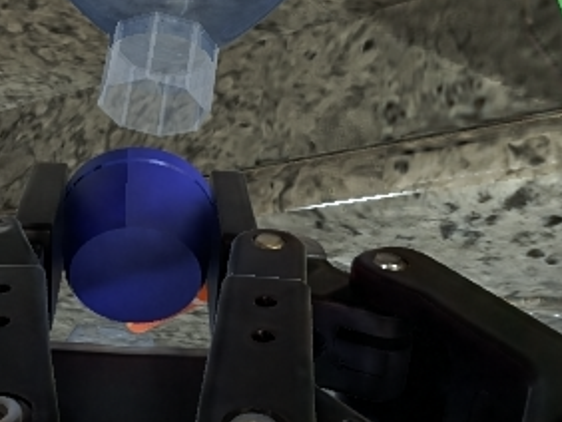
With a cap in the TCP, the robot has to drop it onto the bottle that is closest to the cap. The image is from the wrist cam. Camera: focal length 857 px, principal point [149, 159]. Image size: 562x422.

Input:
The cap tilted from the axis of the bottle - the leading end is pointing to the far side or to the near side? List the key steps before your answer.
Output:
If it were straight, the cap would be seen about 65° from end-on
It's seen about 39° from end-on
Its tail end leans 65 - 39 = 26° to the near side, so its leading end points to the far side
Answer: far side

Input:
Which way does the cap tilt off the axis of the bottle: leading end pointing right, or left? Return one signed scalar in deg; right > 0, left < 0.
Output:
-4

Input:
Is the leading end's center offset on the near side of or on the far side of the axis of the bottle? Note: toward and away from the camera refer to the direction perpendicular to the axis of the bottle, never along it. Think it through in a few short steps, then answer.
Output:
Leading end at [138, 205], bottle at [153, 107]
Gap along the axis ≈ 26.1 mm
Pushed straight on, it lands at [155, 101]
Its miss has a component of 6.5 px to the near side
Scale that way ≈ 2.32 px/mm
Offset = 6.5 / 2.32 = 2.8 mm
Answer: near side
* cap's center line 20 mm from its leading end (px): [135, 272]
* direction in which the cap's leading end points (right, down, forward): [0.02, -0.59, 0.81]
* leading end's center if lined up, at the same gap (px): [136, 211]
